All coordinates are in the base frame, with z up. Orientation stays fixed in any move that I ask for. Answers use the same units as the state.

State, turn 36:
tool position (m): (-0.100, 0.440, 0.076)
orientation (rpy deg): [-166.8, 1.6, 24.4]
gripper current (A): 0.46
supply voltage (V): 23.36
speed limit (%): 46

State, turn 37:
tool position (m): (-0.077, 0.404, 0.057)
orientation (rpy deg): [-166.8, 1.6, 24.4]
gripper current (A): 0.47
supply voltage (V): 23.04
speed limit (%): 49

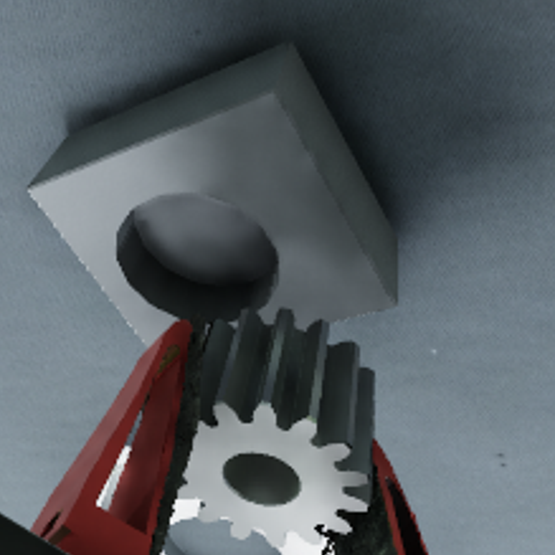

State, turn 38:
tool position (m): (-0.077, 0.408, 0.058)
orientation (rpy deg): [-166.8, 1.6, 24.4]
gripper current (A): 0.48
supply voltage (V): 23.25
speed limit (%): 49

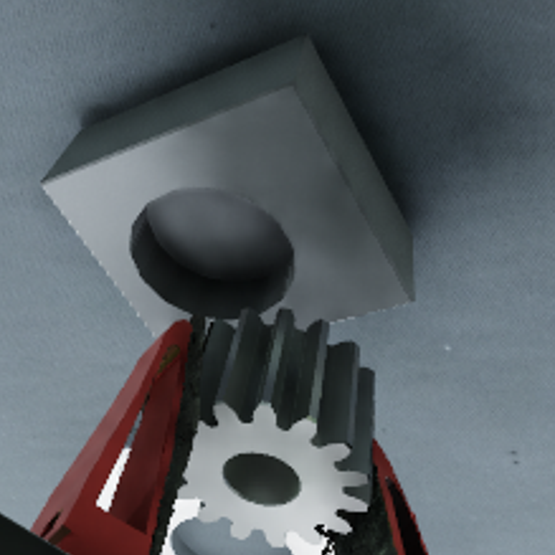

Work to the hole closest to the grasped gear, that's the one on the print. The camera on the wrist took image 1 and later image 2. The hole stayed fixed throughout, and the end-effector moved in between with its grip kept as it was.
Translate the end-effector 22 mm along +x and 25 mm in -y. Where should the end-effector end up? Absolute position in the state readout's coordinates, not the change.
(-0.055, 0.383, 0.058)
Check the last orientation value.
[-166.8, 1.6, 24.4]
